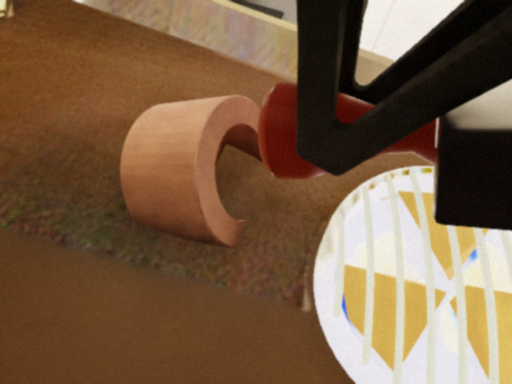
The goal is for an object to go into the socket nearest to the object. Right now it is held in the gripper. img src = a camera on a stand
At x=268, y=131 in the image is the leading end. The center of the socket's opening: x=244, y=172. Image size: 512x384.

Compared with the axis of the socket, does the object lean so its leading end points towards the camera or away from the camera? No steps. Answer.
towards

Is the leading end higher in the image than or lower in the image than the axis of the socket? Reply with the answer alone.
higher

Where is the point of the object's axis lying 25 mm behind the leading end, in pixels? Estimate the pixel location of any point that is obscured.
x=343, y=131

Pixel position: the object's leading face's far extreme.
x=281, y=132

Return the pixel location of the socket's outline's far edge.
x=268, y=169

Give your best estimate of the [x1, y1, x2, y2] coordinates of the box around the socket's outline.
[215, 123, 268, 221]

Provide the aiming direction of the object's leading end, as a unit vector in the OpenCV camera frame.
[-0.92, -0.06, 0.38]

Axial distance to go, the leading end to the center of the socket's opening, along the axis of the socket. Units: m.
0.011 m

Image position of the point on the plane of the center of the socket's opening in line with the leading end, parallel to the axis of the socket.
x=240, y=133

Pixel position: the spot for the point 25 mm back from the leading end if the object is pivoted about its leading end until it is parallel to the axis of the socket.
x=339, y=126
